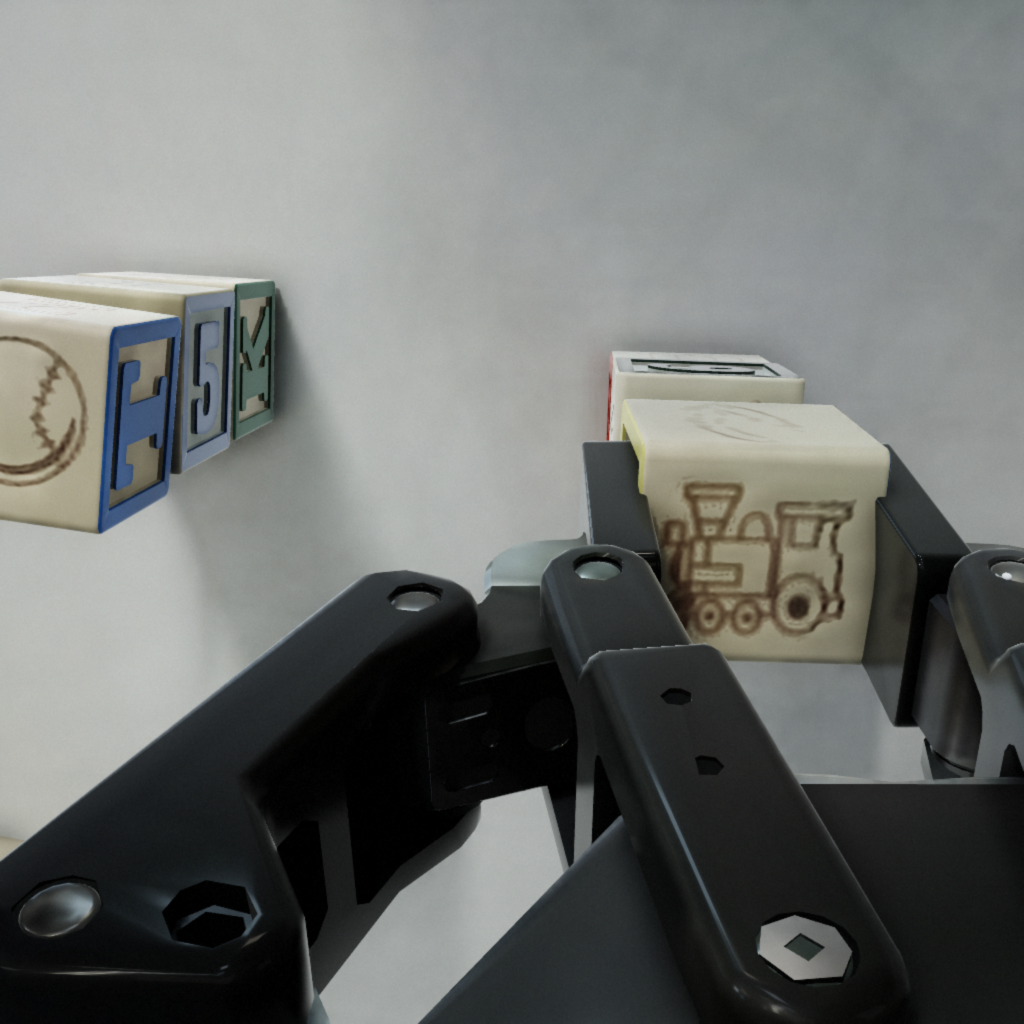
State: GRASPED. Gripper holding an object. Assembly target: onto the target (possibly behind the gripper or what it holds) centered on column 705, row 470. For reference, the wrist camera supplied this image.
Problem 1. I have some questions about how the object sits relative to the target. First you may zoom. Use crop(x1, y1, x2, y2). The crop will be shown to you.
crop(510, 270, 870, 630)
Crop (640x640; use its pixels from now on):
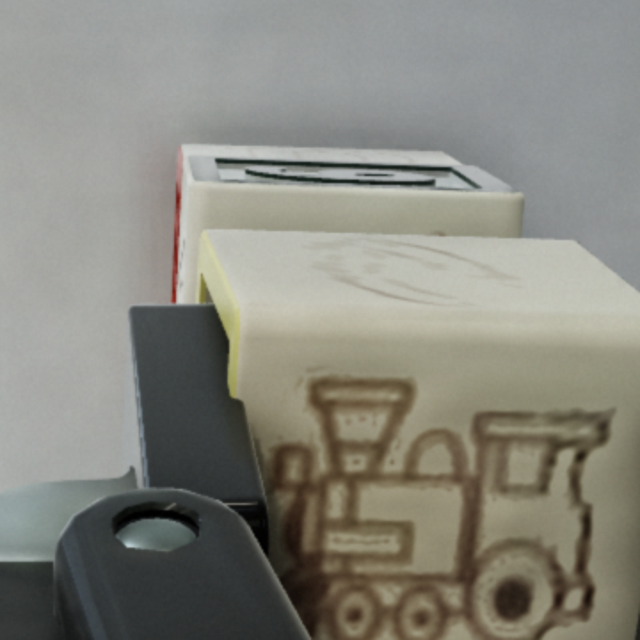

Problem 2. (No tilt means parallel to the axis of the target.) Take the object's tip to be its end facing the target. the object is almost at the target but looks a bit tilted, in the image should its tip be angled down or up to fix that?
its tip should be angled down.

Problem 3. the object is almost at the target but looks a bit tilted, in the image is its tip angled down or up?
its tip is angled up.

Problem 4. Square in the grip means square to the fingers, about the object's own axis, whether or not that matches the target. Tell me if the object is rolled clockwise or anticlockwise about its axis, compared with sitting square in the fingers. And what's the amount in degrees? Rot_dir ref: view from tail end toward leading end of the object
clockwise, 2°
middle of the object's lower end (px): (373, 401)
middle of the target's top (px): (347, 355)
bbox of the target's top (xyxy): [173, 178, 528, 527]
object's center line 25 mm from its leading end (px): (430, 497)
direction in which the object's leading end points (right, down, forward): [0.00, -0.28, 0.96]
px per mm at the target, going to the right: 11.1

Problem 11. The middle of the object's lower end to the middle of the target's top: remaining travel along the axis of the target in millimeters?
Hard to tell when looking along the axis: about 17 to 38 mm. A side view would help.
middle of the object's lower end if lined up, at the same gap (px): (370, 398)
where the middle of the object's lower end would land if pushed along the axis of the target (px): (349, 358)
